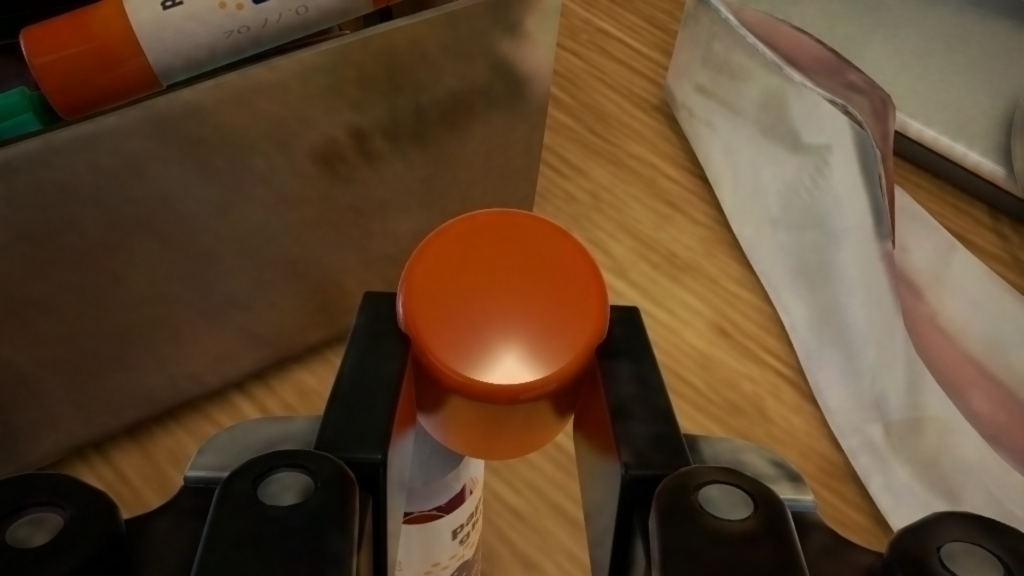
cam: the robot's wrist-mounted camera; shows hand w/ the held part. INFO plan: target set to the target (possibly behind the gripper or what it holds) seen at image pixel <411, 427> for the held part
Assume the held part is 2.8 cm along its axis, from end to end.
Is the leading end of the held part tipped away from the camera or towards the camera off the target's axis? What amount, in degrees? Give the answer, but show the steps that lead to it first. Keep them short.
If it were straight, the held part would be seen about 29° from end-on
It's seen about 19° from end-on
Its rear end leans 29 - 19 = 10° towards the camera, so its leading end points away from the camera
So: Away, 10°

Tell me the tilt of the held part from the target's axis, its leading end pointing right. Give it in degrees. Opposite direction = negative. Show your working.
Leading end at (494, 373)
20 mm back along its center line: (501, 322)
If it were straight, that would be at (499, 298)
The difference has a component of 1.5 px right
At about 7.69 px/mm, that's 1.5 / 7.69 = 0.2 mm
Its rear end leans asin(0.2 / 20) = 1° that way, so its leading end points left
So: -1

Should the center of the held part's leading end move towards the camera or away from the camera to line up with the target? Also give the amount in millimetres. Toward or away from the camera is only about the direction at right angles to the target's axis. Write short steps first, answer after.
Leading end at (494, 373), target at (411, 427)
Gap along the axis ≈ 20.1 mm
Pushed straight on, it lands at (490, 432)
Its miss has a component of 7.4 px towards the camera
Scale that way ≈ 5.4 px/mm
Offset = 7.4 / 5.4 = 1.4 mm
So: Away, 1.4 mm

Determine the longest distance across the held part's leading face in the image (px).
177 px

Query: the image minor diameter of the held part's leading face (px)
167 px

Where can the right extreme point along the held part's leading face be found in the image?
(581, 371)
